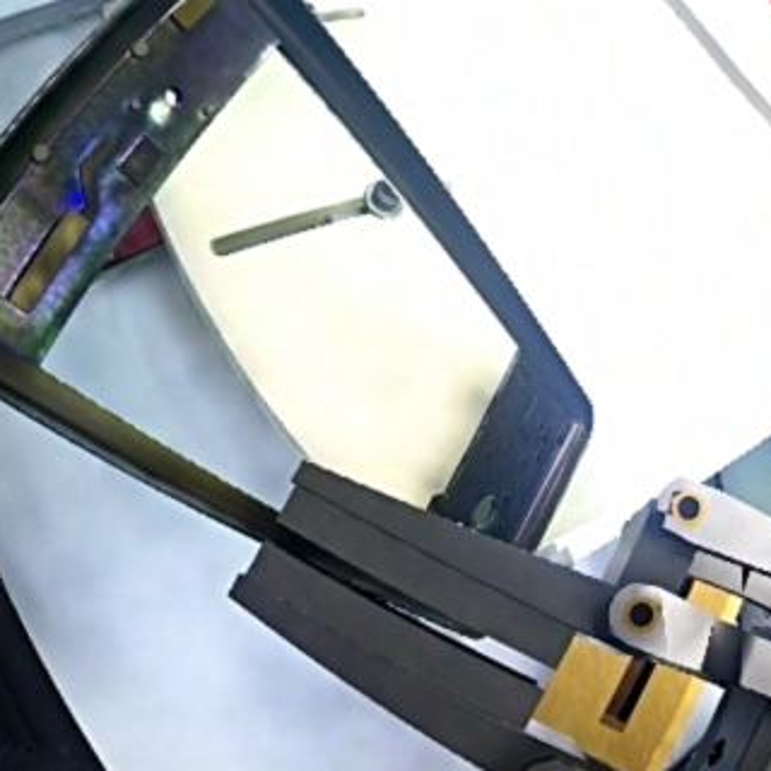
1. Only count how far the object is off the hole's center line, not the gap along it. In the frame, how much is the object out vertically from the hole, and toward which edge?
2.9 mm, toward the top edge
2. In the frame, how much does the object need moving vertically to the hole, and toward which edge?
2.9 mm, toward the bottom edge
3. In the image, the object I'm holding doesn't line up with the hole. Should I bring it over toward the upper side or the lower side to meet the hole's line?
lower
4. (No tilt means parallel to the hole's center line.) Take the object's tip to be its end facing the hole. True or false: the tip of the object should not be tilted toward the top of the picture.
True
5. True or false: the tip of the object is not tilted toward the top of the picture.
False
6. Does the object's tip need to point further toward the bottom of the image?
Yes
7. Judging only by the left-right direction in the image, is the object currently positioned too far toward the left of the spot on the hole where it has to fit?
Yes
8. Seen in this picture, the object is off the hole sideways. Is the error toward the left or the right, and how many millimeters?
Toward the left, 4.2 mm
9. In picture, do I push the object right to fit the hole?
Yes
